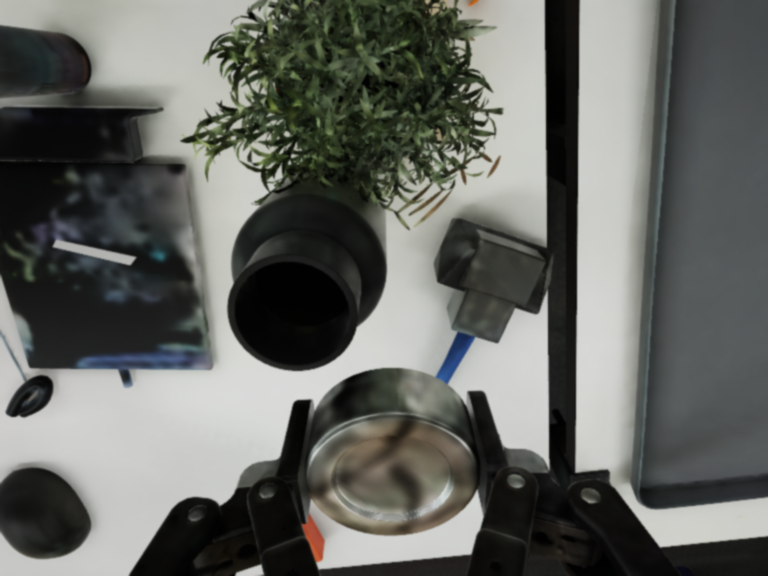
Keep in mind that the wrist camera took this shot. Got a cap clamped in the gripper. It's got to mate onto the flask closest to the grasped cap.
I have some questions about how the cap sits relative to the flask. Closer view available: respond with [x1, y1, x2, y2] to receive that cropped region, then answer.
[200, 106, 670, 576]
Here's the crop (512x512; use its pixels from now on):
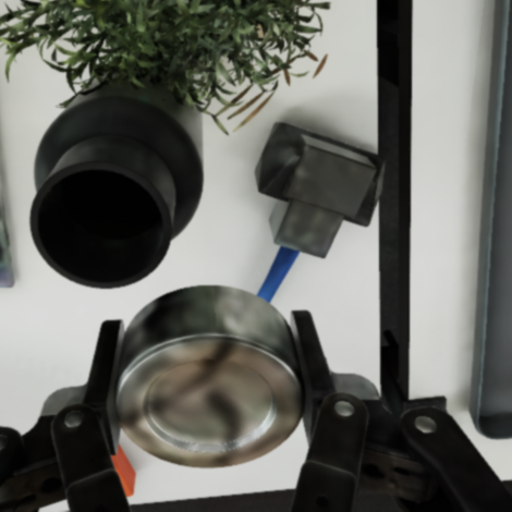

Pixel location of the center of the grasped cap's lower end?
(208, 352)

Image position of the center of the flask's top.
(101, 228)

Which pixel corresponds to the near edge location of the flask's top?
(106, 161)

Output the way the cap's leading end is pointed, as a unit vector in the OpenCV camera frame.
[-0.01, -0.48, 0.88]

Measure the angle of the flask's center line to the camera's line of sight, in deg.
28.1°

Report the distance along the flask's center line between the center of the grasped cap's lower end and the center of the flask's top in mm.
23.8 mm

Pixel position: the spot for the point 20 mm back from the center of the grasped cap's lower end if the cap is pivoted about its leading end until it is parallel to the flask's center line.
(209, 396)

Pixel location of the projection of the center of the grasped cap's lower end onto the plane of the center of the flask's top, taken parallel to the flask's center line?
(207, 310)

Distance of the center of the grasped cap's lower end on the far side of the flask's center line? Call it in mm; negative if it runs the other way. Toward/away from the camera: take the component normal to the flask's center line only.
28.3

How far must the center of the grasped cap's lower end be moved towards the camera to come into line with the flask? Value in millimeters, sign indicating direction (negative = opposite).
28.3

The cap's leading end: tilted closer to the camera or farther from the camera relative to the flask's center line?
Closer

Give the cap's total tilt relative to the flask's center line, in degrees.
5.5°
